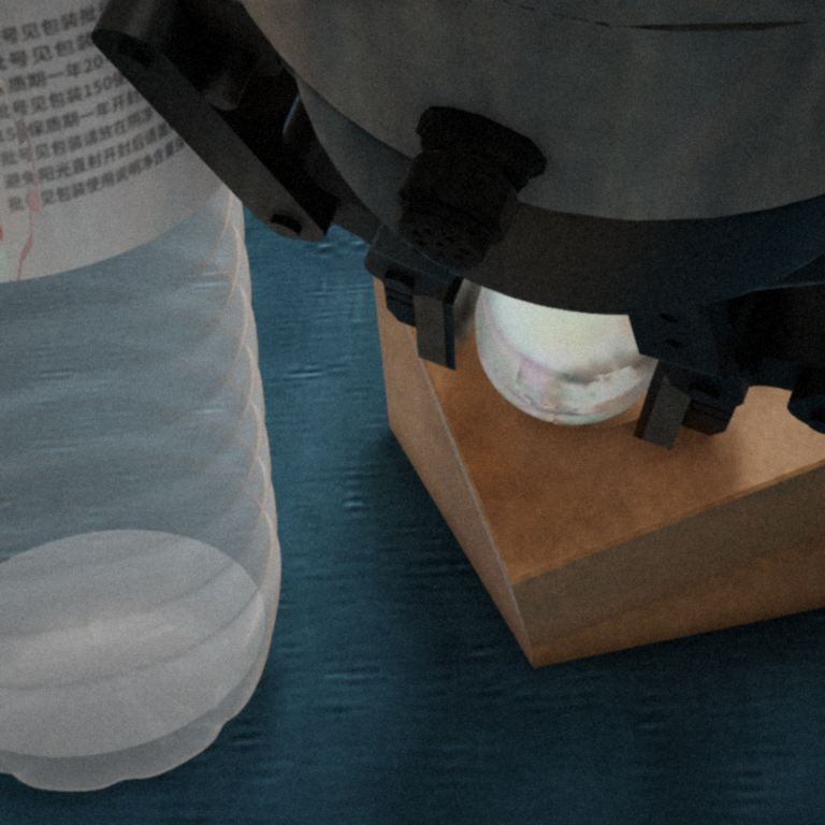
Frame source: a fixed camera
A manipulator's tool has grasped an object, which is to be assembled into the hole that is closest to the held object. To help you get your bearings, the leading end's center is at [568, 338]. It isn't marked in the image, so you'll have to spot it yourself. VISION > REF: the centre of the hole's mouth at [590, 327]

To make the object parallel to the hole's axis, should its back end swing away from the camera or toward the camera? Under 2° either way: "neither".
away
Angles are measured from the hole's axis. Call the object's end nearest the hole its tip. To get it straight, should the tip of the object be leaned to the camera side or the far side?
Lean it 2.8° to the camera side.
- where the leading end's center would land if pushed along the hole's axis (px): [575, 372]
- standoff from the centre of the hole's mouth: 14 mm
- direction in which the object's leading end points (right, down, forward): [-0.04, 0.39, 0.92]
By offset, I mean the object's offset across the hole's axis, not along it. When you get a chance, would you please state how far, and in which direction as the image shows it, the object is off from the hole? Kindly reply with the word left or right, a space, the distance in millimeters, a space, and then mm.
left 4 mm
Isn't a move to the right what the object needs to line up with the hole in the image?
Yes
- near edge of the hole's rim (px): [610, 427]
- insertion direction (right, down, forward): [0.15, 0.40, 0.90]
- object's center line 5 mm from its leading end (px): [571, 325]
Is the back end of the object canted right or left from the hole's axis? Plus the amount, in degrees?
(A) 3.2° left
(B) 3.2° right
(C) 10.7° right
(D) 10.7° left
C
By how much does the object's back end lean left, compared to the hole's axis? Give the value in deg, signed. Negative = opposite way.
-10.7
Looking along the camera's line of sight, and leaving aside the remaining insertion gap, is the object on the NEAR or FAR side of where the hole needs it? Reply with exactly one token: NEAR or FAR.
NEAR
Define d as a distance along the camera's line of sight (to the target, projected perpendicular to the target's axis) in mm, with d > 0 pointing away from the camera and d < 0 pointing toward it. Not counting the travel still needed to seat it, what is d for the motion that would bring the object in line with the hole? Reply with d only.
8
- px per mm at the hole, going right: 5.8
